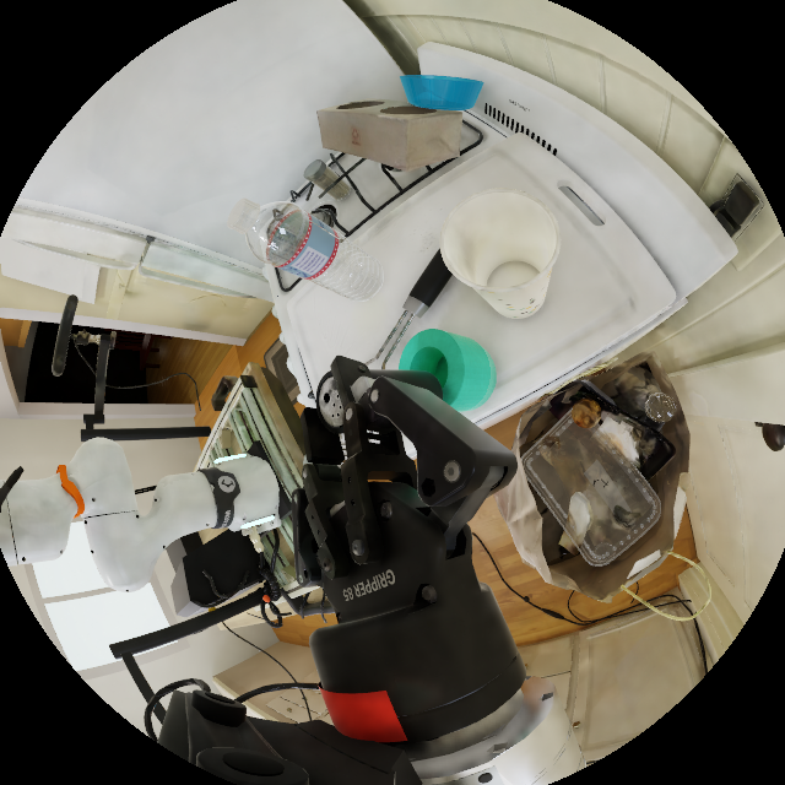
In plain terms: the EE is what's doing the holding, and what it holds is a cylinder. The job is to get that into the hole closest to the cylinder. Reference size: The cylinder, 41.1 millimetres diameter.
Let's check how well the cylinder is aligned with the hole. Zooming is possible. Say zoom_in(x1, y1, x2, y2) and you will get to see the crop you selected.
zoom_in(270, 280, 490, 500)
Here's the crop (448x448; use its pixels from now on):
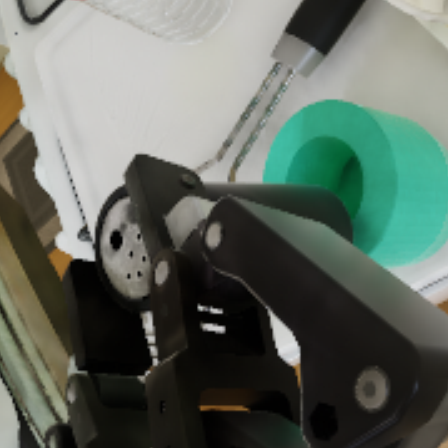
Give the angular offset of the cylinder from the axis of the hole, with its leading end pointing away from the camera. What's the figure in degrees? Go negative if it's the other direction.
8
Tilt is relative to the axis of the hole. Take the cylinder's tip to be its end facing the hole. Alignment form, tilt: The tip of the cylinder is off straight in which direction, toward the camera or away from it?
The tip is off straight by 8° away from the camera.
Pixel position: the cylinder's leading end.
(311, 234)
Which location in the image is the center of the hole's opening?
(322, 186)
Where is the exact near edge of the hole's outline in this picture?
(363, 186)
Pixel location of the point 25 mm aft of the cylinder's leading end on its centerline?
(273, 237)
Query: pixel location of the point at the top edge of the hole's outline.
(323, 135)
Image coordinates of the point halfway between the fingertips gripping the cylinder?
(125, 221)
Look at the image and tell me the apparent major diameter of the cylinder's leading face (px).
100
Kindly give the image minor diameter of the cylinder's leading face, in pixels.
84
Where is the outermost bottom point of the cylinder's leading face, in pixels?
(310, 284)
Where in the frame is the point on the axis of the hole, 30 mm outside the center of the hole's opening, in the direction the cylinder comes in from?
(270, 182)
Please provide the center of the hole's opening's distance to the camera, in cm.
24.4 cm
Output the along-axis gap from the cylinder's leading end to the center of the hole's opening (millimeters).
6
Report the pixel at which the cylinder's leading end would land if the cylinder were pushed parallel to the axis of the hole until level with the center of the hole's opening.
(321, 234)
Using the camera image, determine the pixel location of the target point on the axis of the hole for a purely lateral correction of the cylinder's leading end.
(312, 185)
